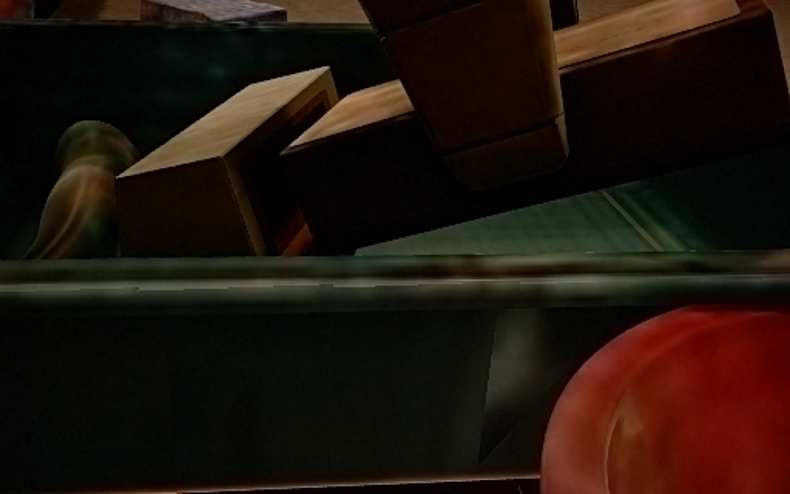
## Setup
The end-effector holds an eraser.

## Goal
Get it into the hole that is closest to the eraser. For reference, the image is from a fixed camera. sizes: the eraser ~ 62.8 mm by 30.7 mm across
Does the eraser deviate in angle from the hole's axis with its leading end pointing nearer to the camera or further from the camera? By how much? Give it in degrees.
3.4 degrees further

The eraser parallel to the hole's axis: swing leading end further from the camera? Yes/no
No

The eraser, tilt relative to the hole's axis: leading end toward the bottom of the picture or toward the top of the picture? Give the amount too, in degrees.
3.7 degrees down

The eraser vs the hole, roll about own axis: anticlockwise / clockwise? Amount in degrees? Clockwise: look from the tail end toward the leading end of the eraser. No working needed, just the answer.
0.4 degrees clockwise

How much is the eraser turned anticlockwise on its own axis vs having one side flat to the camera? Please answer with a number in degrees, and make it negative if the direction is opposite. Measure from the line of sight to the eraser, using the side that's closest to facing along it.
13.4

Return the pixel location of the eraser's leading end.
x=331, y=169

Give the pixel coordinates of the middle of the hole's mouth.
x=308, y=186

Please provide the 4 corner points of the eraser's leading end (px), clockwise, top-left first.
x=275, y=155, x=344, y=95, x=376, y=181, x=316, y=257

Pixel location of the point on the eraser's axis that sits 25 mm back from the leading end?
x=409, y=148

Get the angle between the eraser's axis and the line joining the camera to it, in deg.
66.4

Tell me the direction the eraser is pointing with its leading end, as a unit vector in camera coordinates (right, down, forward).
[-0.91, 0.22, 0.36]

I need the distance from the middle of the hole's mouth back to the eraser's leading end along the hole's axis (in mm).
8

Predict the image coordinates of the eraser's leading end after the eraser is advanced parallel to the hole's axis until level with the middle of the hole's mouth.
x=306, y=174

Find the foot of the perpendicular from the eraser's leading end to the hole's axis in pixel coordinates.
x=333, y=181

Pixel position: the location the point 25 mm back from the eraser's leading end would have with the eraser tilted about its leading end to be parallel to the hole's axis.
x=411, y=153
